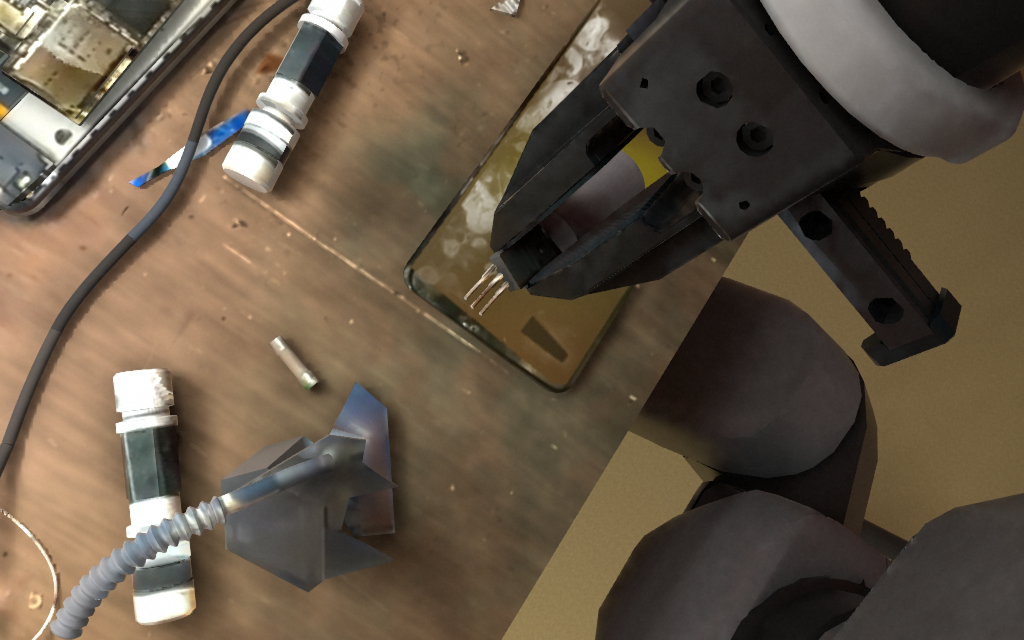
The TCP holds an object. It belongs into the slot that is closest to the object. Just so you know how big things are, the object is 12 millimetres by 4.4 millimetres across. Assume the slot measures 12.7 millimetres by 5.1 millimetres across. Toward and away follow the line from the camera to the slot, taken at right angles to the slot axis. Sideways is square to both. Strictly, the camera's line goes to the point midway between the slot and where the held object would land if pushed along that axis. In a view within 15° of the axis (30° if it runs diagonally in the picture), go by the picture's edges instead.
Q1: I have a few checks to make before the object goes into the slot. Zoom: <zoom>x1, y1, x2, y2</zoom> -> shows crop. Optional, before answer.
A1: <zoom>440, 190, 590, 340</zoom>
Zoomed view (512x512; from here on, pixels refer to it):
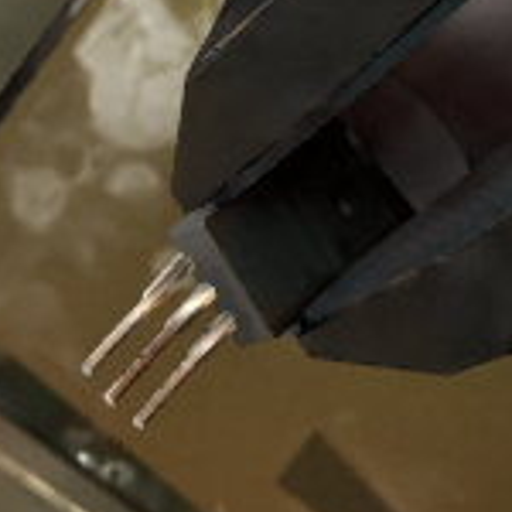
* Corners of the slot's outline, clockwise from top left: (292, 126), (325, 101), (426, 223), (392, 246)
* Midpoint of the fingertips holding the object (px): (253, 264)
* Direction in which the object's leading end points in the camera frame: [0.58, -0.57, 0.57]
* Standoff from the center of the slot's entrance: 1 mm
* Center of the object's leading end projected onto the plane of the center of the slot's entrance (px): (356, 173)
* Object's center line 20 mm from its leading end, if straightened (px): (204, 315)
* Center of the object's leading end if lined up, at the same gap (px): (354, 179)
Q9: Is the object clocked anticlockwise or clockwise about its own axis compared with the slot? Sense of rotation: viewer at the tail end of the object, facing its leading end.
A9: Clockwise
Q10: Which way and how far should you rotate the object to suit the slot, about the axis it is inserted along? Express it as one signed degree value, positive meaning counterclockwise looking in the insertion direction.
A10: +13°
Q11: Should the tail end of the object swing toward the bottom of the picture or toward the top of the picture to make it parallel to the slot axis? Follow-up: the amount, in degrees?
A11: 0 degrees
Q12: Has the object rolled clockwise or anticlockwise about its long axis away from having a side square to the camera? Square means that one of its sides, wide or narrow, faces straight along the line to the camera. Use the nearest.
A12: Clockwise
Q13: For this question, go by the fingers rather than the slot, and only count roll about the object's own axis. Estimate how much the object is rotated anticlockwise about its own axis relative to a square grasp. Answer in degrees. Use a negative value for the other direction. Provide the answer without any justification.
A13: -14
